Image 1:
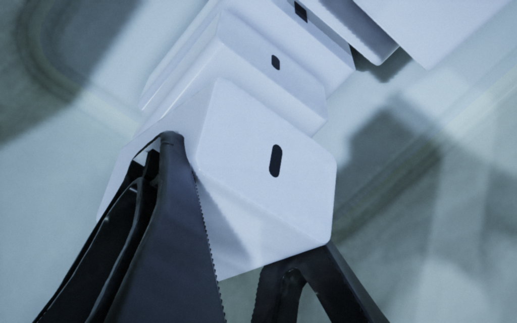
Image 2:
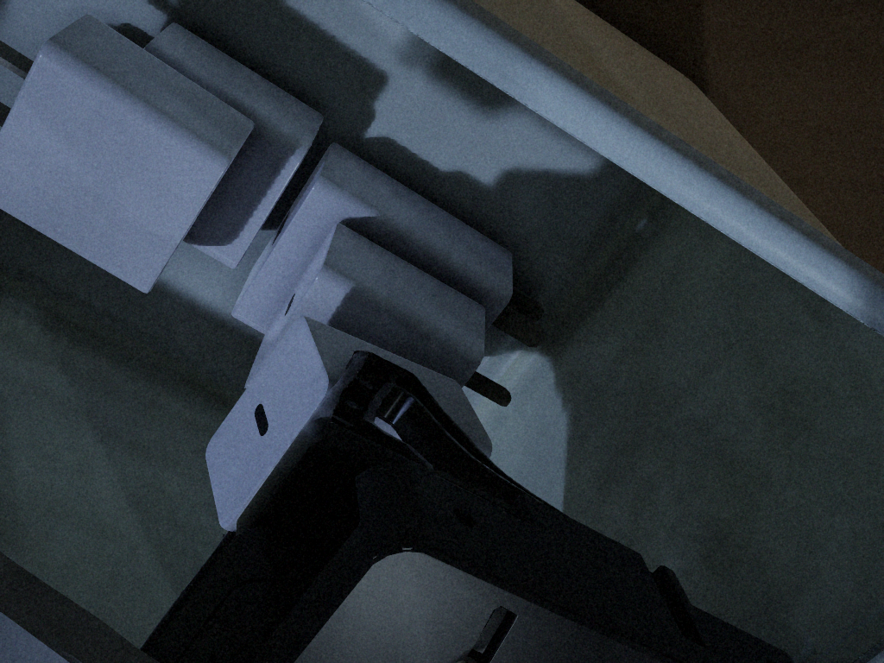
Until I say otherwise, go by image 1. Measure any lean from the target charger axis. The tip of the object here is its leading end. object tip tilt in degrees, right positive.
4
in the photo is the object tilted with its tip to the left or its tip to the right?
right
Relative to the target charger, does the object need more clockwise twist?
No.
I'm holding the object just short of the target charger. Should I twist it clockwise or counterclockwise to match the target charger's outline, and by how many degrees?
Counterclockwise, 5 degrees.
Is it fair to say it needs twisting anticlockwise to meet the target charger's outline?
Yes
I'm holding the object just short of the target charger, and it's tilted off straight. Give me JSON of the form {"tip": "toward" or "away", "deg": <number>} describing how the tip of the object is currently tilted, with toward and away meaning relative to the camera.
{"tip": "toward", "deg": 22}
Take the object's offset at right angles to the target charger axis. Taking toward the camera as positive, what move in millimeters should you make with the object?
-4.5 mm
